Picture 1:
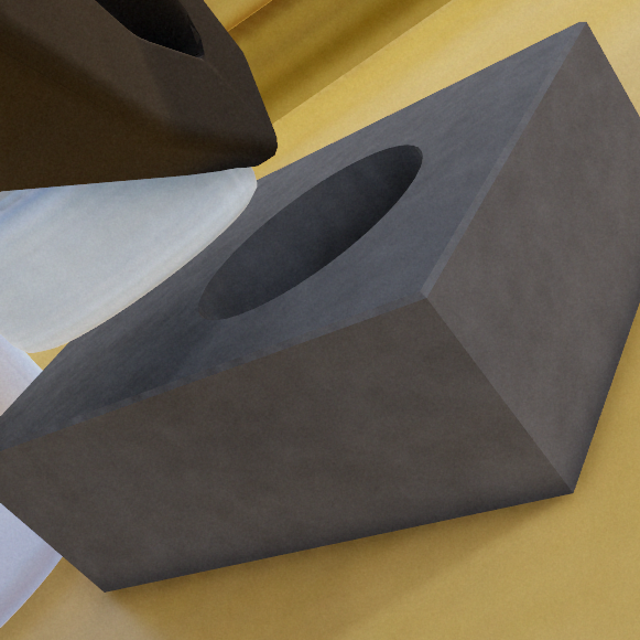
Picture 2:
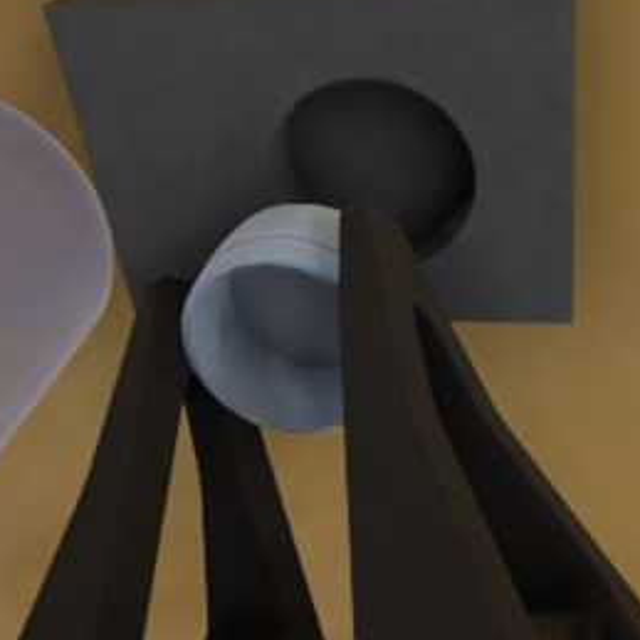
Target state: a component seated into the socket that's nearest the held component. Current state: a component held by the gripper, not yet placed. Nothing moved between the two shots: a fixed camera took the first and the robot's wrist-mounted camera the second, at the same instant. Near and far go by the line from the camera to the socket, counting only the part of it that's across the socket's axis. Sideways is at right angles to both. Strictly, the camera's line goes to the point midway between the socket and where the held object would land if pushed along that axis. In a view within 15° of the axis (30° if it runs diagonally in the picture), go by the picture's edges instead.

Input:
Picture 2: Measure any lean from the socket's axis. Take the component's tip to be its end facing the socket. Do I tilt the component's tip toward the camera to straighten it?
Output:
Yes.
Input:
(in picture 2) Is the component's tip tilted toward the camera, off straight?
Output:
No.
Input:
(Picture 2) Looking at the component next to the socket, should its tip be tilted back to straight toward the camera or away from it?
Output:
Its tip should be tilted back toward the camera.
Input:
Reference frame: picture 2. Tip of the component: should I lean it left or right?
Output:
Left.
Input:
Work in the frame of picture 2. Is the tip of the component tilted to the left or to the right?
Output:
The tip is tilted to the right.
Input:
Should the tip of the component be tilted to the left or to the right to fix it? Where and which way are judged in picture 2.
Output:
The tip should be tilted to the left.
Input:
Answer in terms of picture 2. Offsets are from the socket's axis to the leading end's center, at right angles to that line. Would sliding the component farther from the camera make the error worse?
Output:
Yes
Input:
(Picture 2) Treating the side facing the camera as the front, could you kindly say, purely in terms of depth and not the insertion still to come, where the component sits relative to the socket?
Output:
Behind it
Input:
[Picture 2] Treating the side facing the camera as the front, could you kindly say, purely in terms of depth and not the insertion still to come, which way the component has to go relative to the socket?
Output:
Toward the front
